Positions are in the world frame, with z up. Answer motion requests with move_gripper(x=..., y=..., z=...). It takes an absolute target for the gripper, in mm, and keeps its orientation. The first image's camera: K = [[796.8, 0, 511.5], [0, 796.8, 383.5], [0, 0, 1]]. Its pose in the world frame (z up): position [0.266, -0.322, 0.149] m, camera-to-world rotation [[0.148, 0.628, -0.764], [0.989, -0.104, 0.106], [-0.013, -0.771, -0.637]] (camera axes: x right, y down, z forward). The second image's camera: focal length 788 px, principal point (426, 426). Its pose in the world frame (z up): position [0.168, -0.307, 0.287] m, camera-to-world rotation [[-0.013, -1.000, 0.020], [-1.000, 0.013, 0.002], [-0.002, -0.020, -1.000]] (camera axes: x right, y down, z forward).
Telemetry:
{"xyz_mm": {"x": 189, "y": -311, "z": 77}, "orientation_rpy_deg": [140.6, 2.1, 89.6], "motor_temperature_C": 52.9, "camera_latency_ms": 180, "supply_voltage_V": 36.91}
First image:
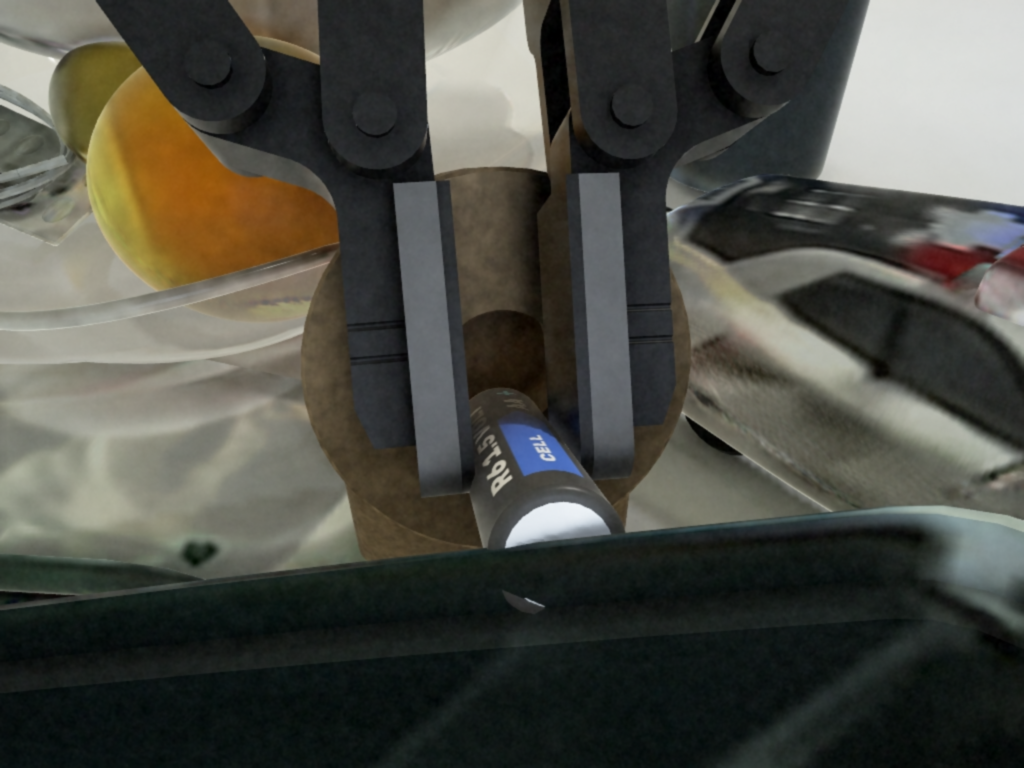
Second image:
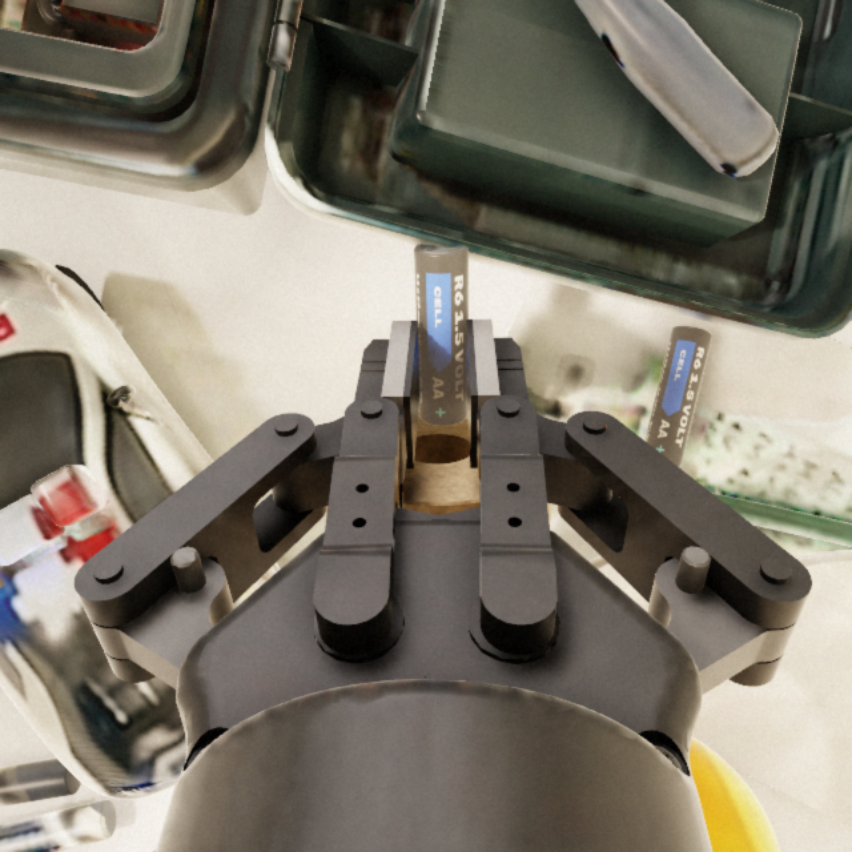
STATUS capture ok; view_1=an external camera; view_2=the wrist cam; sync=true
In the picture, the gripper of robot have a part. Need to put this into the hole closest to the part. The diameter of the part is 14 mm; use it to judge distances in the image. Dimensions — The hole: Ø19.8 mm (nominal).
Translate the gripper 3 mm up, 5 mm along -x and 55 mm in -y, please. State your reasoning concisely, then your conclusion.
Now at {"x": 189, "y": -311, "z": 77}
Move by {"x": -5, "y": -55, "z": 3}
x: 189 - 5 = 184
y: -311 - 55 = -366
z: 77 + 3 = 80
Final answer: move_gripper(x=184, y=-366, z=80)

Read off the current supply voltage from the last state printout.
36.91 V
